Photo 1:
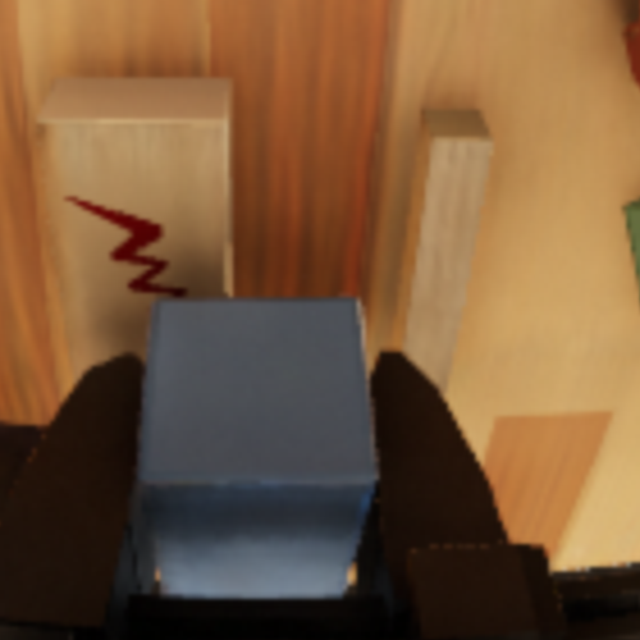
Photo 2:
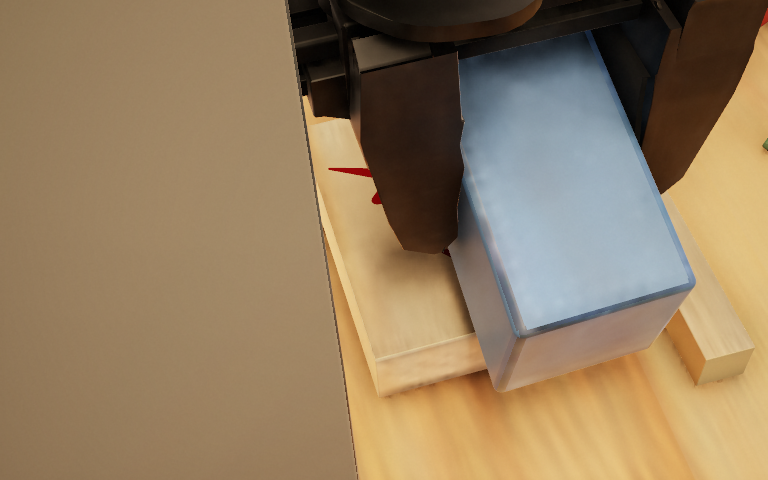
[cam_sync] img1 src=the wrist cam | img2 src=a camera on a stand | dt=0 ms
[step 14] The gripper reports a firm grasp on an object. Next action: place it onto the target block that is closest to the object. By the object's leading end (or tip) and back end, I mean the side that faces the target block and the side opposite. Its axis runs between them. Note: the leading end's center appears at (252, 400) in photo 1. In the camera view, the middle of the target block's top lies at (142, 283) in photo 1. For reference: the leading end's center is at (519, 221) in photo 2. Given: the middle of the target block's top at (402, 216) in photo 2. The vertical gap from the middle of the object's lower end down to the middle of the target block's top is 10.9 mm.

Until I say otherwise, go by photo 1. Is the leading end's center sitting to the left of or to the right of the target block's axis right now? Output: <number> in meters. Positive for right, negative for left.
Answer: 0.0194

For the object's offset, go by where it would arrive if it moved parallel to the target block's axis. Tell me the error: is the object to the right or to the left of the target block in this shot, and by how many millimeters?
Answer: To the right, 19.4 millimeters

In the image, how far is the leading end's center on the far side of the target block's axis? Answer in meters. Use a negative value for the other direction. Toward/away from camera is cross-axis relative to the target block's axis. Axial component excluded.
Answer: 0.0140

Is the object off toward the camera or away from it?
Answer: away

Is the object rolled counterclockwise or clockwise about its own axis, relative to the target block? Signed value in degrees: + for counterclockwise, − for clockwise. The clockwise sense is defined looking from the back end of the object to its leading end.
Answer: 0

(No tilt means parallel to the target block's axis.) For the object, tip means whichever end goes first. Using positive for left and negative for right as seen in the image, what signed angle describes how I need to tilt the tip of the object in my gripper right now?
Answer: -2°

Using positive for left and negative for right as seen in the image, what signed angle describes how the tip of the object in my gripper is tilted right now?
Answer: 2°

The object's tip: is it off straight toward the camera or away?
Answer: Toward, by 14°.
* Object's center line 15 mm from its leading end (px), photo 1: (252, 482)
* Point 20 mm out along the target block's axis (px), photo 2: (399, 150)
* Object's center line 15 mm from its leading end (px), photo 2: (533, 186)
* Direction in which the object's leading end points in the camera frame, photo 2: [-0.04, 0.37, 0.93]
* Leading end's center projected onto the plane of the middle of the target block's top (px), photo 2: (515, 254)
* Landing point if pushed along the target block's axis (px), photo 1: (253, 355)

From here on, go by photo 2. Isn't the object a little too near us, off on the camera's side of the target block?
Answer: Yes

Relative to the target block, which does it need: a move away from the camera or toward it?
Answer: away
